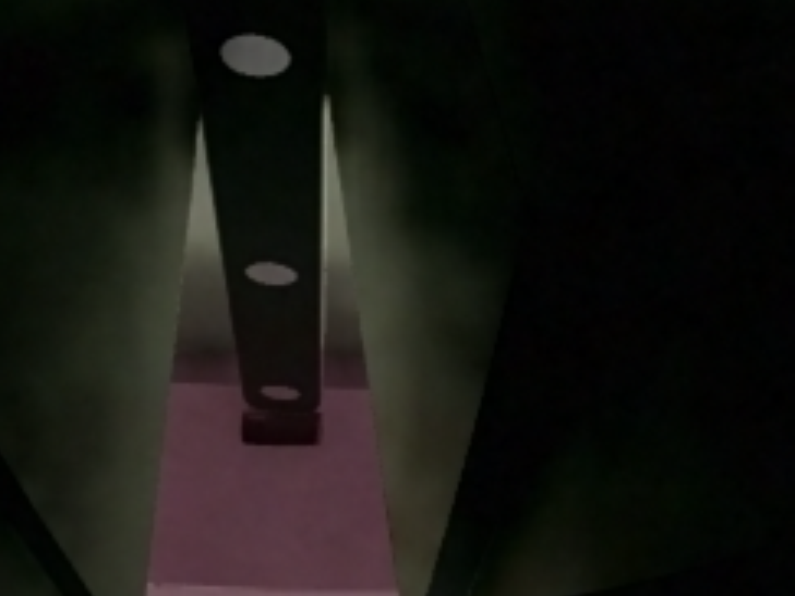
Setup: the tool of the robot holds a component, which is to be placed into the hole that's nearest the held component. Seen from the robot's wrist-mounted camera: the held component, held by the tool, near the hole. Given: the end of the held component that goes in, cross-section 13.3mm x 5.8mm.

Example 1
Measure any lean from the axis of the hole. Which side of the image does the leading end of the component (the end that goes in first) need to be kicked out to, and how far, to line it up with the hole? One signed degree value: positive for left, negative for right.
3°
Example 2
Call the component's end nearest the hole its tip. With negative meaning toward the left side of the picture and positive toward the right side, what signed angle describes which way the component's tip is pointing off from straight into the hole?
+3°
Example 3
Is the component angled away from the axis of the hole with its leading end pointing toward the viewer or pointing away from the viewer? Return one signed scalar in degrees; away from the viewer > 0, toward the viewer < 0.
6
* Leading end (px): (283, 400)
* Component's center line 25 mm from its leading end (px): (280, 349)
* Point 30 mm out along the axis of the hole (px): (291, 356)
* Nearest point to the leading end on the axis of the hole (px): (285, 400)
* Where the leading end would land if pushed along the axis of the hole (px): (280, 427)
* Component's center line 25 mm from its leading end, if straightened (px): (292, 335)
